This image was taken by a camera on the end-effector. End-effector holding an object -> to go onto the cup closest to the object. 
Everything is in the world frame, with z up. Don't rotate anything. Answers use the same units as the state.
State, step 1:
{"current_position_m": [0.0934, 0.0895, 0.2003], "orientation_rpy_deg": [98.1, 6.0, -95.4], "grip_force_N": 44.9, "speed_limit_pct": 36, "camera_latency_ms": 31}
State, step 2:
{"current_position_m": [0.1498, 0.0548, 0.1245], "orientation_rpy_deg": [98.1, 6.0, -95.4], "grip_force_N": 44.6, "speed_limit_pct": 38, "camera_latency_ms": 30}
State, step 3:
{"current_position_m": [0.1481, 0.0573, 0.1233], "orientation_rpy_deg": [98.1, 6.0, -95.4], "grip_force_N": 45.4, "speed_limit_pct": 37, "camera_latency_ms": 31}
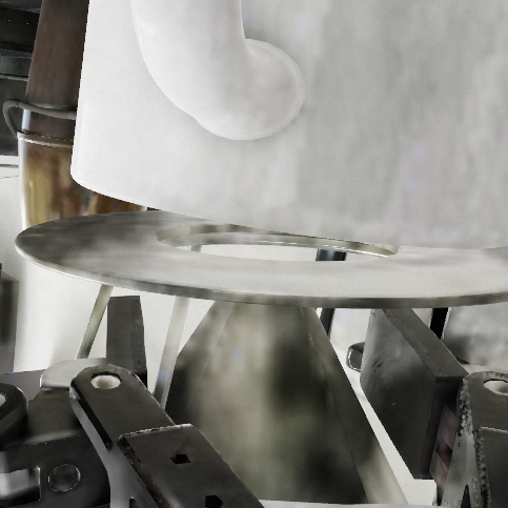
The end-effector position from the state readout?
[0.1481, 0.0573, 0.1233]
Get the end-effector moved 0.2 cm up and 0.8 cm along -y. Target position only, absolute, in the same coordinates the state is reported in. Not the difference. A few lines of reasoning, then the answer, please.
Now at [0.1481, 0.0573, 0.1233]
Move by [0.0000, -0.0080, 0.0020]
x: 0.1481 + 0.0000 = 0.1481
y: 0.0573 - 0.0080 = 0.0493
z: 0.1233 + 0.0020 = 0.1253
Answer: [0.1481, 0.0493, 0.1253]
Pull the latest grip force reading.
45.4 N
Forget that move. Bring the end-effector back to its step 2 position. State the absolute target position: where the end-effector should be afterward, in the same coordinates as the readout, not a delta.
[0.1498, 0.0548, 0.1245]
